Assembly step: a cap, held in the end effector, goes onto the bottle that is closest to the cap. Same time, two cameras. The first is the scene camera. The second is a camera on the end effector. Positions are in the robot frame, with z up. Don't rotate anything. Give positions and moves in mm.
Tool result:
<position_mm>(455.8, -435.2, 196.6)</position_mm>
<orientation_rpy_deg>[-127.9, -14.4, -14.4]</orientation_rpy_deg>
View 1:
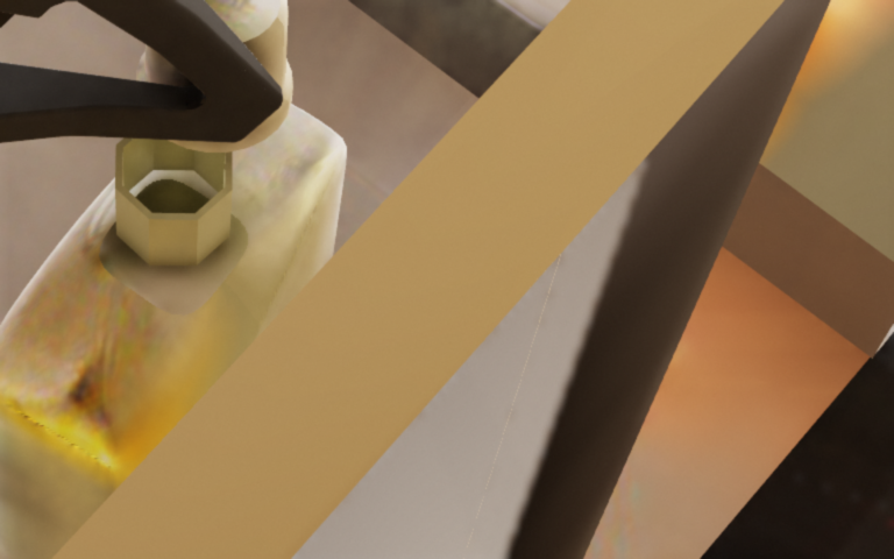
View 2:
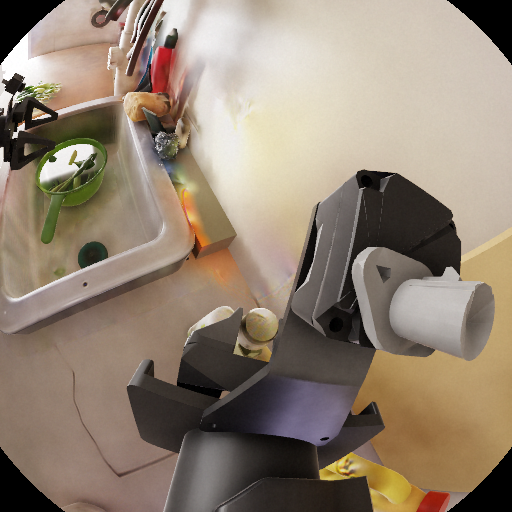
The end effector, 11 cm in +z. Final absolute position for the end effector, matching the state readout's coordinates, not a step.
(455.8, -435.2, 306.6)
